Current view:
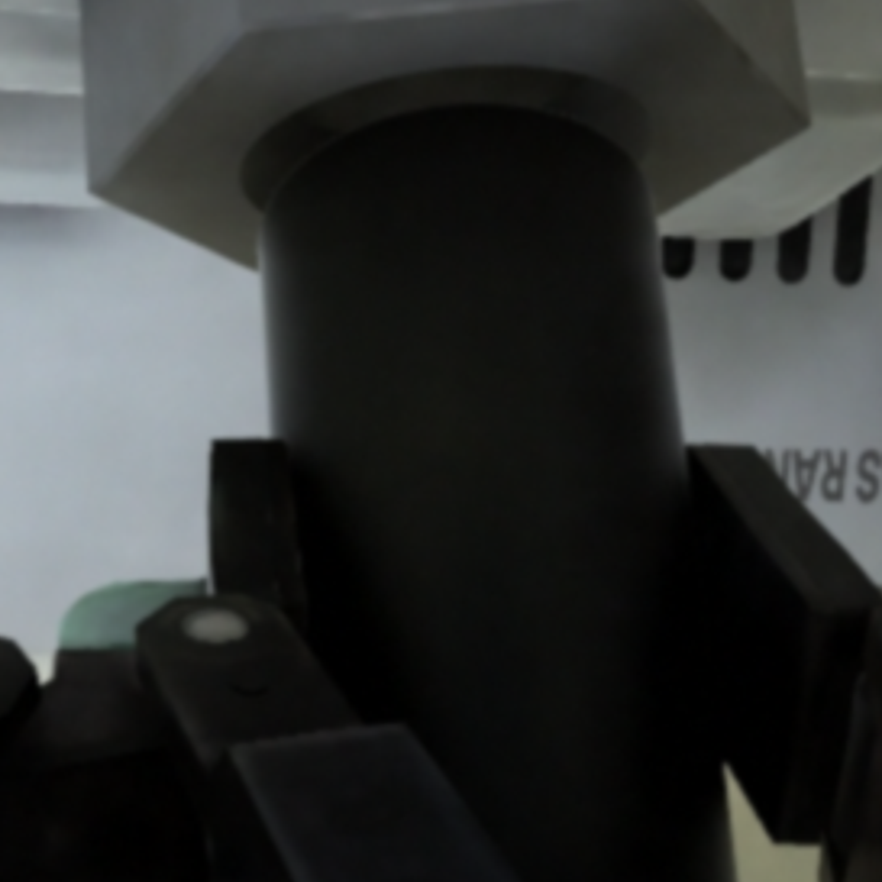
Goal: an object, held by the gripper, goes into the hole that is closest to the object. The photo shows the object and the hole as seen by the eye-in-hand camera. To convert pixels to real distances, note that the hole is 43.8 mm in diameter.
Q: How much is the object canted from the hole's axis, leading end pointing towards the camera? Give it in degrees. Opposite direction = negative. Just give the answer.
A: -14
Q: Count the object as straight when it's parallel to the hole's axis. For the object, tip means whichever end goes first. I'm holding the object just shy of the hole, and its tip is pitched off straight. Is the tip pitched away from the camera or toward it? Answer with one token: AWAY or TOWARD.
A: AWAY
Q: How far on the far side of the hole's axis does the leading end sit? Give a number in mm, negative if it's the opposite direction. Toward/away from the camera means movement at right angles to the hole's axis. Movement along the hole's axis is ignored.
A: +0.2
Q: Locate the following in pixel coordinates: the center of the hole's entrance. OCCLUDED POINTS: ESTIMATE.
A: (443, 164)
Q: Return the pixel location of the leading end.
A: (452, 221)
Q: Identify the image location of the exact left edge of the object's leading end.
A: (260, 242)
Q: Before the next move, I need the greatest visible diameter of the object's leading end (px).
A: 392 px
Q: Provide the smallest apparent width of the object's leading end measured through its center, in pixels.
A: 230 px
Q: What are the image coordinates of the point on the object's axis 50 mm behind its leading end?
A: (490, 664)
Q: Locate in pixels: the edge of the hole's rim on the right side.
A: (654, 138)
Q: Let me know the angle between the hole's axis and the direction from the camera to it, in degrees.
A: 66°
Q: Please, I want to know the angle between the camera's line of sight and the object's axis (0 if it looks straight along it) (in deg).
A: 54°
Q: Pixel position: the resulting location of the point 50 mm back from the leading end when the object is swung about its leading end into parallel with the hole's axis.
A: (497, 694)
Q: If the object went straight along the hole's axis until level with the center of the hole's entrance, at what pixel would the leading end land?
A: (446, 164)
